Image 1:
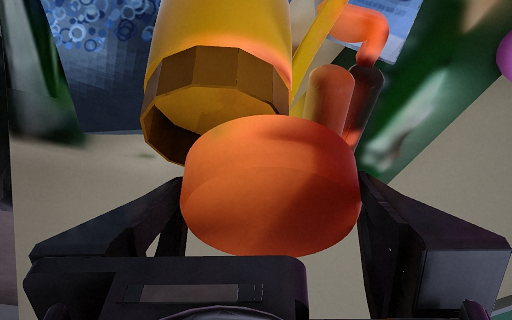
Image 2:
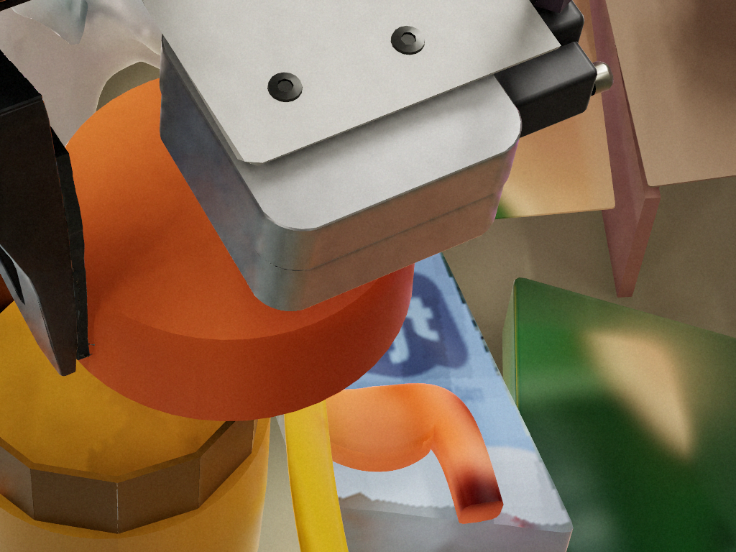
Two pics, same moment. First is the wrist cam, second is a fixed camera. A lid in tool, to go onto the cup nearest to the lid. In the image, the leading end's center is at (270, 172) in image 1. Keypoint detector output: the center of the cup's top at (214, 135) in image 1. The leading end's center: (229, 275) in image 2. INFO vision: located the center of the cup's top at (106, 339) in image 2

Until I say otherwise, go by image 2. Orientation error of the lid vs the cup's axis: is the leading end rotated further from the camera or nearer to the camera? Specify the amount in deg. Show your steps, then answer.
Leading end at (229, 275)
10 mm back along its center line: (229, 242)
If it were straight, that would be at (231, 245)
The difference has a component of 3.8 px further from the camera
At about 4.38 px/mm, that's 3.8 / 4.38 = 0.9 mm
Its rear end leans asin(0.9 / 10) = 5° that way, so its leading end points nearer to the camera
So: nearer, 5°
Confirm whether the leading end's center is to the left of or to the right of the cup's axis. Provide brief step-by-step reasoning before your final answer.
Leading end at (229, 275), cup at (106, 339)
Gap along the axis ≈ 15.2 mm
Pushed straight on, it lands at (227, 317)
Its miss has a component of 121.1 px to the right
Scale that way ≈ 5.11 px/mm
Offset = 121.1 / 5.11 = 23.7 mm
So: right
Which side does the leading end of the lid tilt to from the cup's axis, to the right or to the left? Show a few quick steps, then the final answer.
Leading end at (229, 275)
10 mm back along its center line: (229, 242)
If it were straight, that would be at (231, 245)
The difference has a component of 1.6 px to the left
At about 5.31 px/mm, that's 1.6 / 5.31 = 0.3 mm
Its rear end leans asin(0.3 / 10) = 2° that way, so its leading end points to the right
So: right
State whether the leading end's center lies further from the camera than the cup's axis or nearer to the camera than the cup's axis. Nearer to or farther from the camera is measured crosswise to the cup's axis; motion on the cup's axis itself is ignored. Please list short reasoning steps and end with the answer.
Image 2: leading end at (229, 275), cup at (106, 339)
Image 1: leading end at (270, 172), cup at (214, 135)
Let g be the gap along the axis, d the offset away from image 2's camera, and s the offset to the right in image 2
s ≈ 23.7 mm
In image 2 it looks 11.6 mm out along the axis: 0.53 g + 0.85 d - 0.04 s = 11.6
In image 1 it looks 13.1 mm out along the axis: 0.8 g - 0.57 d + 0.16 s = 13.1
Solving: g = 15.3 mm, d = 5.2 mm
So: further
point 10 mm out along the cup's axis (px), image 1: (213, 154)
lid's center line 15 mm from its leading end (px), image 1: (270, 201)
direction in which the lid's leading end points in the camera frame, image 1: [0.02, -0.78, 0.63]
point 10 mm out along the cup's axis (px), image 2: (105, 312)
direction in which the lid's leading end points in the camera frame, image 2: [-0.04, 0.62, 0.78]
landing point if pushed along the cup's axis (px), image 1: (270, 142)
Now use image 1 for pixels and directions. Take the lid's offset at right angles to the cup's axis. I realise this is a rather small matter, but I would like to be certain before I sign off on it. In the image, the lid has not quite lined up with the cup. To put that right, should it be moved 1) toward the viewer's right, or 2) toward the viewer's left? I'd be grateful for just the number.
2
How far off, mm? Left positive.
-24.1 mm
